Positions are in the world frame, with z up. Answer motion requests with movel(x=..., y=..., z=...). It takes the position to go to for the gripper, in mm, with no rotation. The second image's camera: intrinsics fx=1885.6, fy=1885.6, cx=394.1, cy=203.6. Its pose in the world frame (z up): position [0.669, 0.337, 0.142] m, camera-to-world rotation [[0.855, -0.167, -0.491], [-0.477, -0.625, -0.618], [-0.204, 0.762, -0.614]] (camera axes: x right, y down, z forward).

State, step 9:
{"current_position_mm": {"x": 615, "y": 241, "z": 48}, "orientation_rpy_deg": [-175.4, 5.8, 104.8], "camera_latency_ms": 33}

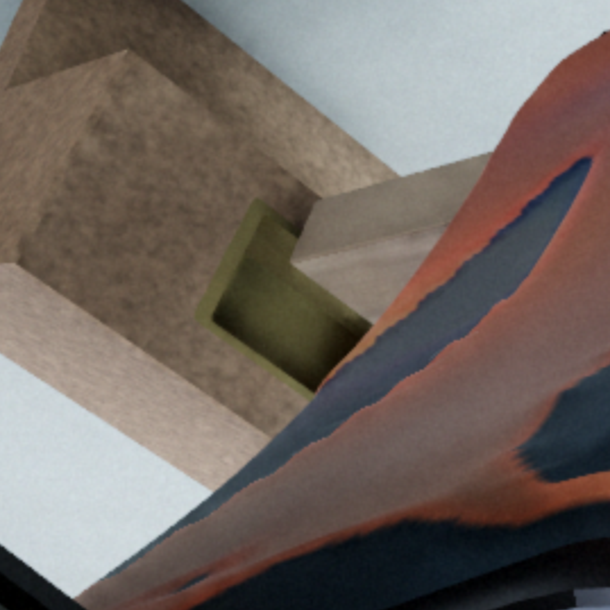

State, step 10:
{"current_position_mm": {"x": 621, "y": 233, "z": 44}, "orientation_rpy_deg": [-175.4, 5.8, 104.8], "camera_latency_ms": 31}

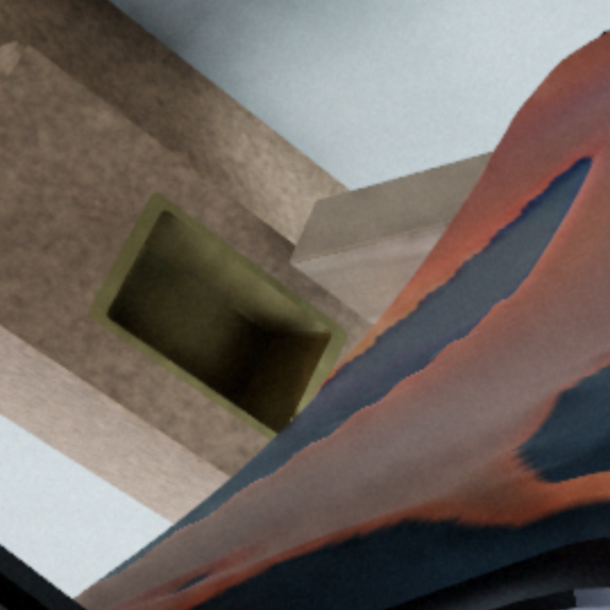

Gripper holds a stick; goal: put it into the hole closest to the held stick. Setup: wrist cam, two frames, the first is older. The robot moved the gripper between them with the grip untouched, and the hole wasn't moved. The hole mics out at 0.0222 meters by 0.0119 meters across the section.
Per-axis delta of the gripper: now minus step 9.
{"x": 6, "y": -8, "z": -4}
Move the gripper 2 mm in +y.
movel(x=621, y=235, z=44)
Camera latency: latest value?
31 ms
